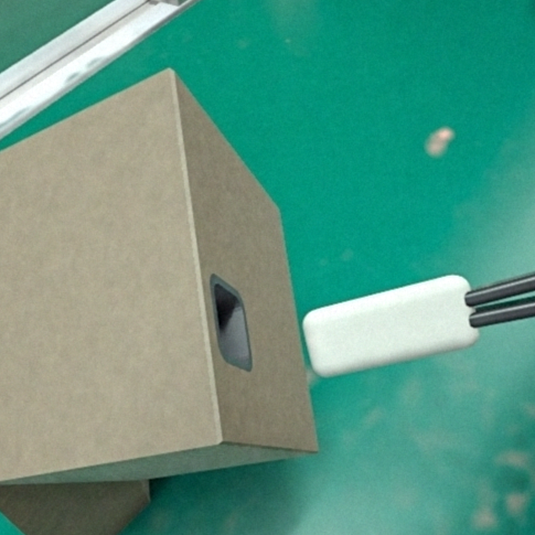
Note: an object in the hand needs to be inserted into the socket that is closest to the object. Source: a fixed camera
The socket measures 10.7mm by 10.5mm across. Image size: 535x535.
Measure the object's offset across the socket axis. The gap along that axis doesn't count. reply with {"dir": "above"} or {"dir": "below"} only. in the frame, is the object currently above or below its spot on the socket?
{"dir": "below"}
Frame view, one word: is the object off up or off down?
down
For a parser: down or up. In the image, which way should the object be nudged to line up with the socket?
up
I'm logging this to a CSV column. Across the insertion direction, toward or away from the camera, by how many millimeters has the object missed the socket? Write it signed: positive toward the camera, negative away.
4
